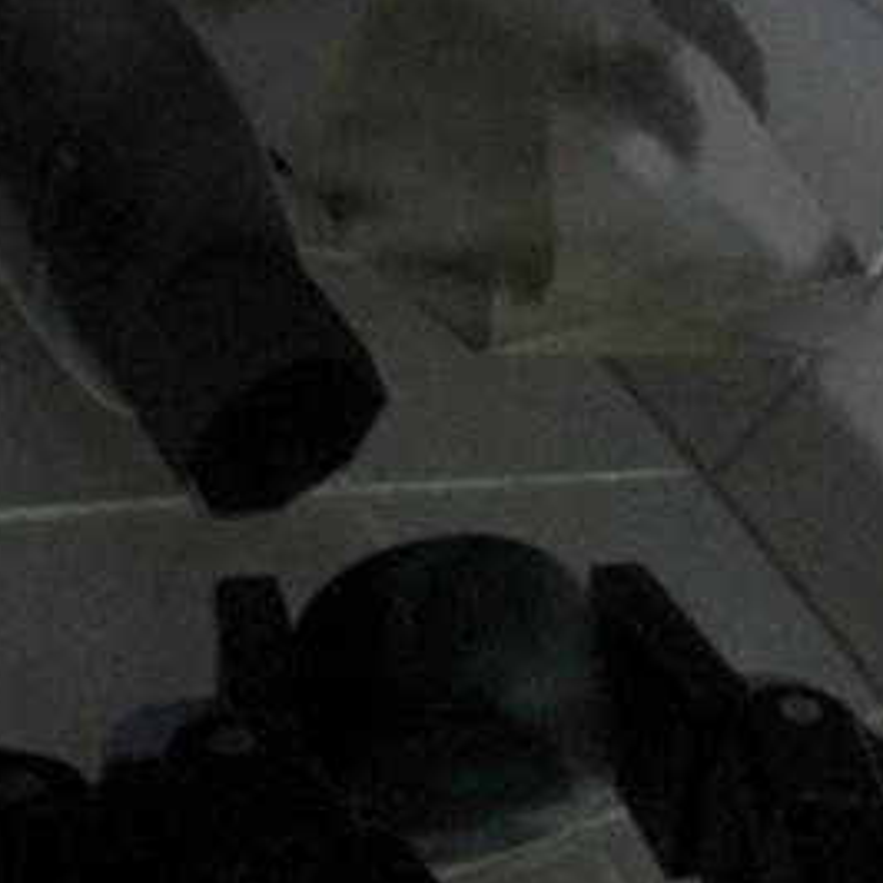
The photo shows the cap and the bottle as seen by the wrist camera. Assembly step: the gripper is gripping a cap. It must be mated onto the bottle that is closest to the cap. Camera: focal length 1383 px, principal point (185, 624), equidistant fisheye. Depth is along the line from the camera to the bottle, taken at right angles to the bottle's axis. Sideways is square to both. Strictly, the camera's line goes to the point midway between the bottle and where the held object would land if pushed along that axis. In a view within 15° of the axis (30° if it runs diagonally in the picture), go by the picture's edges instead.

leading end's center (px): (437, 622)
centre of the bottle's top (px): (287, 437)
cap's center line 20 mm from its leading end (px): (464, 770)
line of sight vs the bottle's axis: 58 degrees
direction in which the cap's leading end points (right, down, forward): [-0.05, -0.81, 0.58]
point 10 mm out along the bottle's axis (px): (325, 493)
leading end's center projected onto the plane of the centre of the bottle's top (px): (302, 429)
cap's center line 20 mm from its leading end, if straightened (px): (529, 757)
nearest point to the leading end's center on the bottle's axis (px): (421, 631)
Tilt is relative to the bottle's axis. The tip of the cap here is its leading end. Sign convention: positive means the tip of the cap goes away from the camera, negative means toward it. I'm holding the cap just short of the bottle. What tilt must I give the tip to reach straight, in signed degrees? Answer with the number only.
-14
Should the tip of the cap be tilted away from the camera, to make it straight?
No
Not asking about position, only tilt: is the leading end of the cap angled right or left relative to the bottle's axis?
right
